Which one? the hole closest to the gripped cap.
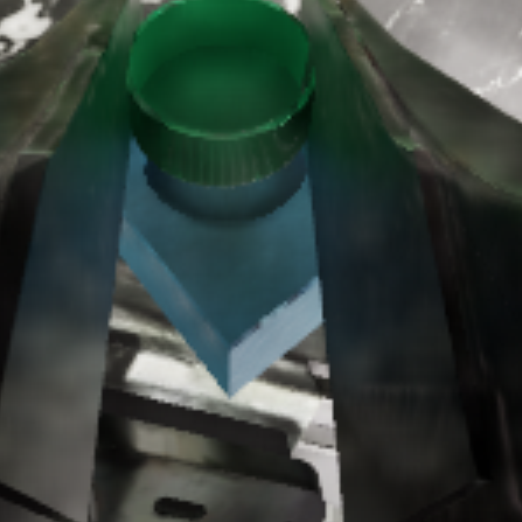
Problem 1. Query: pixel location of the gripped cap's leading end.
[221, 112]
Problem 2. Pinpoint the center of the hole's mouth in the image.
[226, 149]
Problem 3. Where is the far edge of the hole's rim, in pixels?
[226, 85]
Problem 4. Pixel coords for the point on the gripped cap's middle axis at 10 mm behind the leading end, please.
[221, 71]
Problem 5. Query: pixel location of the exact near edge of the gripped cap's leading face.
[221, 192]
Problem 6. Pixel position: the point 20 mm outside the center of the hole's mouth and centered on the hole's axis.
[226, 82]
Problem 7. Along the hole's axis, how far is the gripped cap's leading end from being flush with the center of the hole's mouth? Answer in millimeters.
35 mm
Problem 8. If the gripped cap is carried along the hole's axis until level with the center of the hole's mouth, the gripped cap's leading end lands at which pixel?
[221, 237]
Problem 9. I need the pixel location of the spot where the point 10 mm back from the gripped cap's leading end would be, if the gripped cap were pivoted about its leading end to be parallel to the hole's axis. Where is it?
[221, 69]
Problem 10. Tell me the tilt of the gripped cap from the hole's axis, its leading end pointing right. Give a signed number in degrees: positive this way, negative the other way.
-1
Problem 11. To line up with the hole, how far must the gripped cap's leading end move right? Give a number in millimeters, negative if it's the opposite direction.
1
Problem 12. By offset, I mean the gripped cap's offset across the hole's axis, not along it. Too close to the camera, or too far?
Too close.
